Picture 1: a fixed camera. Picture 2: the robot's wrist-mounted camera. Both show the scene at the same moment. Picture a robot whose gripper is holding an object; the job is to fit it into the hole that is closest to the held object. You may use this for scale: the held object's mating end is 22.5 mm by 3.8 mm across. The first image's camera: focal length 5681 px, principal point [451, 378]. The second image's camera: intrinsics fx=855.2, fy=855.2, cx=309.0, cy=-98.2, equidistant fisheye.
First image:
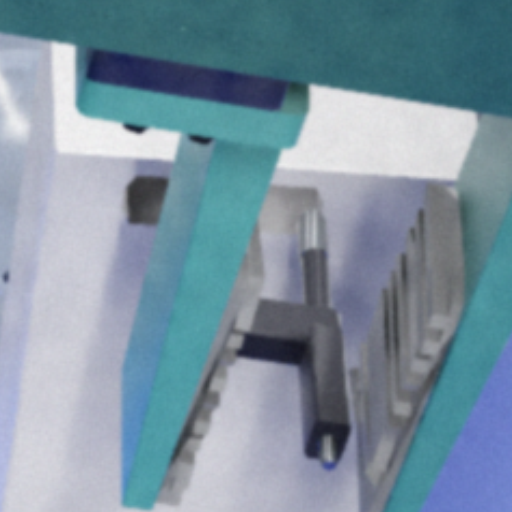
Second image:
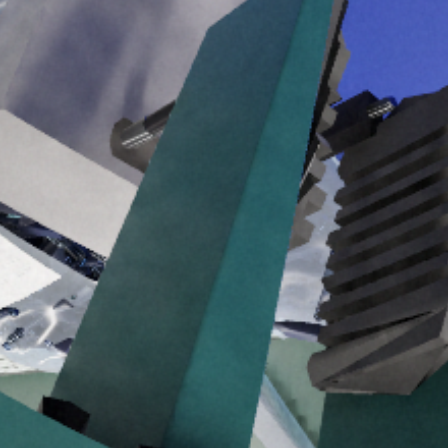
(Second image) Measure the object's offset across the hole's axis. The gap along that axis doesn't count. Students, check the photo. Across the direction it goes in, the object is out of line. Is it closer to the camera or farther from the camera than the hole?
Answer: Closer
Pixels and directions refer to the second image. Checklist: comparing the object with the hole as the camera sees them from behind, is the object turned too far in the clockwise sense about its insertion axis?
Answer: Yes
